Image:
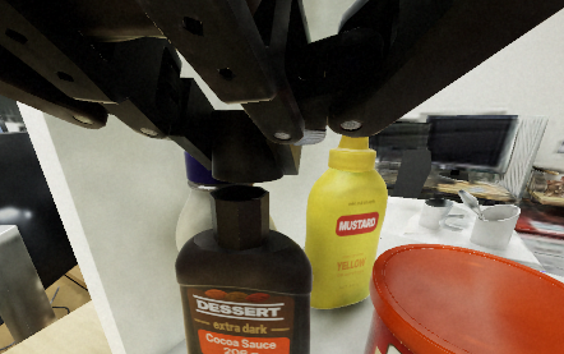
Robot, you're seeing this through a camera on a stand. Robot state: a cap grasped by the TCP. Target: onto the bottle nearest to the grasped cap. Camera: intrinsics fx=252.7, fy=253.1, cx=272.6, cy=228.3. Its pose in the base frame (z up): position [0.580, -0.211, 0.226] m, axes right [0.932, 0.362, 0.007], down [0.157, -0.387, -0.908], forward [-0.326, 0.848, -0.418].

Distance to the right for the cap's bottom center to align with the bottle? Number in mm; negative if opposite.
-4.4
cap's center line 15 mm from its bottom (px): [247, 139]
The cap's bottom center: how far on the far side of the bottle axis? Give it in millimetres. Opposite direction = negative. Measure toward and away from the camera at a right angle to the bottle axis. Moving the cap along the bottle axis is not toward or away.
4.5
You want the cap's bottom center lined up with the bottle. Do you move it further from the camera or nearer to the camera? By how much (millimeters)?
nearer, 4.5 mm
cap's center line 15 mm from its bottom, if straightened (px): [247, 139]
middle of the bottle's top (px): [239, 192]
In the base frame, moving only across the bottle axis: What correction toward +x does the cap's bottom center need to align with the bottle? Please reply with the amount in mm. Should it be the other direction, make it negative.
-1.7
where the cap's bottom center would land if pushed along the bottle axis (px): [248, 189]
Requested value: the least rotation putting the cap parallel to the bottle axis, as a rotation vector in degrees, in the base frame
[1, 0, 0]
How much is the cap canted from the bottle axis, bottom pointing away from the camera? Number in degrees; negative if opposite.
-0.8
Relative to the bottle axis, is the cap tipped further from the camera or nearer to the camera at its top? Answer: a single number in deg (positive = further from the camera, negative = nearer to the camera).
0.8
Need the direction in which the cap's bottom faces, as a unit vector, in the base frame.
[0.00, -0.02, -1.00]
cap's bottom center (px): [248, 174]
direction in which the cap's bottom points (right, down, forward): [-0.02, 0.91, 0.40]
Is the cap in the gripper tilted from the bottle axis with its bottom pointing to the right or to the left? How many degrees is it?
left, 0.6°
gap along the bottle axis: 6.6 mm
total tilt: 1.0°
